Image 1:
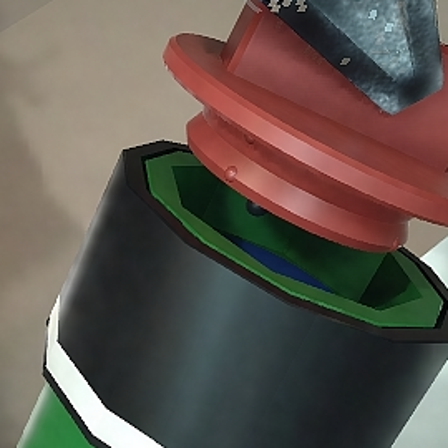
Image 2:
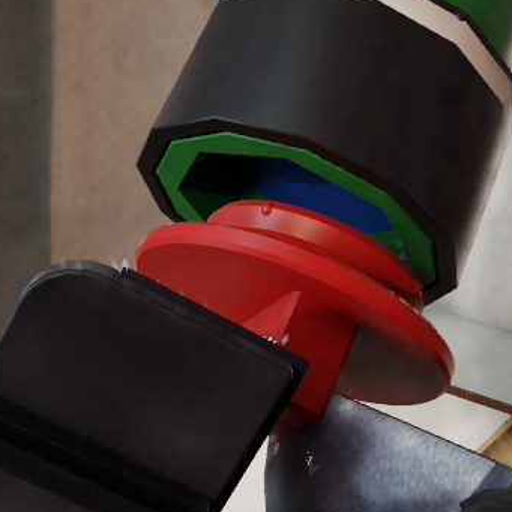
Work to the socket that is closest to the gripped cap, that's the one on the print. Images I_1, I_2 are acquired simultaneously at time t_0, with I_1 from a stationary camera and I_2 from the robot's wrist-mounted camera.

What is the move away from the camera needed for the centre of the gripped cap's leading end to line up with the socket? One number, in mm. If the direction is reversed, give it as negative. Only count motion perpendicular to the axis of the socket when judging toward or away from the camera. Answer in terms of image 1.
-5.1

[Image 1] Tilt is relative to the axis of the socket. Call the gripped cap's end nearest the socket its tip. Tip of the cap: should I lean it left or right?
Right.

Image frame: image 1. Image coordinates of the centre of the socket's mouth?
(295, 230)

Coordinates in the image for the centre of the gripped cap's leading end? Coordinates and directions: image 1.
(291, 187)

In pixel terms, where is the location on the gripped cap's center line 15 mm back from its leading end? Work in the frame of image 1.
(336, 108)

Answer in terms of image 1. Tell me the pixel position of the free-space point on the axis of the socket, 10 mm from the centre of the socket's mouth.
(323, 177)

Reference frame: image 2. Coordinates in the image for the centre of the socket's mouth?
(292, 226)

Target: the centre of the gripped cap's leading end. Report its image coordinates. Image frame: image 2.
(316, 261)

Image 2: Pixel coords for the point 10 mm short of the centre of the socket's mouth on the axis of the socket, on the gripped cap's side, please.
(272, 273)

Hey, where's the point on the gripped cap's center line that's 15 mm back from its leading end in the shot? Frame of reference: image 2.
(284, 336)

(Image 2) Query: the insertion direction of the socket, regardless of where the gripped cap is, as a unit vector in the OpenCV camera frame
[0.36, -0.84, 0.40]

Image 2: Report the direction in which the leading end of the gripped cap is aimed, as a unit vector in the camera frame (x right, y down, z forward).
[0.37, -0.85, 0.37]

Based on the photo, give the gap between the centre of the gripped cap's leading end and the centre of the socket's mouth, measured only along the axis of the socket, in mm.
4.8 mm

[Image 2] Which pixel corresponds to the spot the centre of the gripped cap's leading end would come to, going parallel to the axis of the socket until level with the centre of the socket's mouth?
(325, 239)

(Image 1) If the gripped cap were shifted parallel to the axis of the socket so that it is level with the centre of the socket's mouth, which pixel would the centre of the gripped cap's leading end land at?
(278, 212)

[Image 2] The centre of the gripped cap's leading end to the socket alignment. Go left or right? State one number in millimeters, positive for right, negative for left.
-6.3

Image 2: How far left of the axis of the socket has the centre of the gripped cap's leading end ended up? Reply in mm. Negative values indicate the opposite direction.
-6.3

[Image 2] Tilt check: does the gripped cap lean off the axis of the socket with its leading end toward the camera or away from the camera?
toward

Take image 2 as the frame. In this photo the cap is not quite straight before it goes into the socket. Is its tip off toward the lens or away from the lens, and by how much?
Toward the lens, 2°
